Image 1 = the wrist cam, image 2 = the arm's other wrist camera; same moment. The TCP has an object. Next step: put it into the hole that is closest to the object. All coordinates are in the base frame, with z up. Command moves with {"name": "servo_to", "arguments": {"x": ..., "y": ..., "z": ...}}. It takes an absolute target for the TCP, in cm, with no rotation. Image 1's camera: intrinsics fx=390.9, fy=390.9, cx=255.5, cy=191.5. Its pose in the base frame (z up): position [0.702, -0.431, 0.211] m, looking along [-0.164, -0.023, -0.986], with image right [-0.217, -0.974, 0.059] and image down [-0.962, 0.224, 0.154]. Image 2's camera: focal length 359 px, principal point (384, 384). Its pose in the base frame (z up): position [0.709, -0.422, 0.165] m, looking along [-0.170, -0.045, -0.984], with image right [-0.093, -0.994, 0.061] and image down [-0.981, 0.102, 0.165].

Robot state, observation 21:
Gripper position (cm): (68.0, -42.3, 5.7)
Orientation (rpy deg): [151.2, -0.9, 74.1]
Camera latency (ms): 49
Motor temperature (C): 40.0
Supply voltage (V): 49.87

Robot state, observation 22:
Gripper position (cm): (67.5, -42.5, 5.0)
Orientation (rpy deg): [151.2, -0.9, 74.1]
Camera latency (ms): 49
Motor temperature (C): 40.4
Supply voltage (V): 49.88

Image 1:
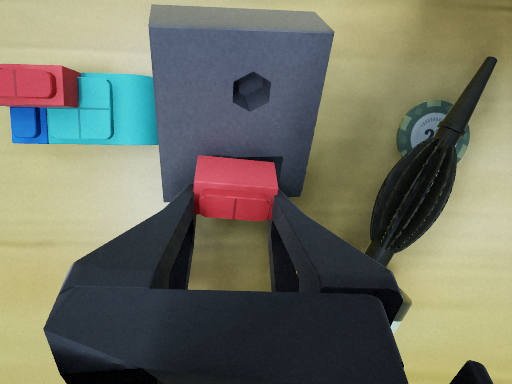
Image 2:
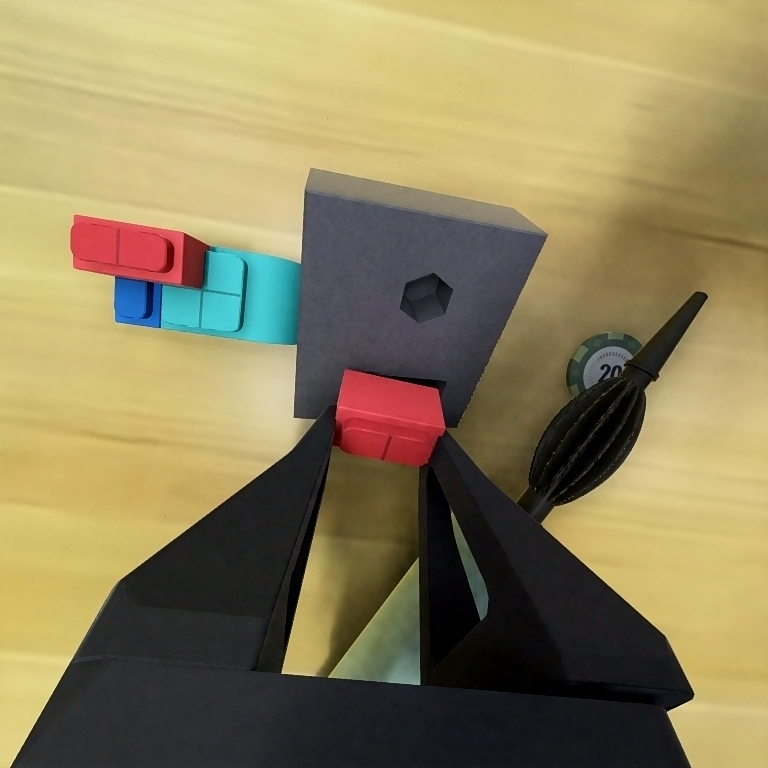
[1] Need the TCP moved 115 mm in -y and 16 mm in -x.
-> {"name": "servo_to", "arguments": {"x": 65.9, "y": -54.0, "z": 5.0}}
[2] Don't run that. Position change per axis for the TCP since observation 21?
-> (-0.5, -0.2, -0.7)
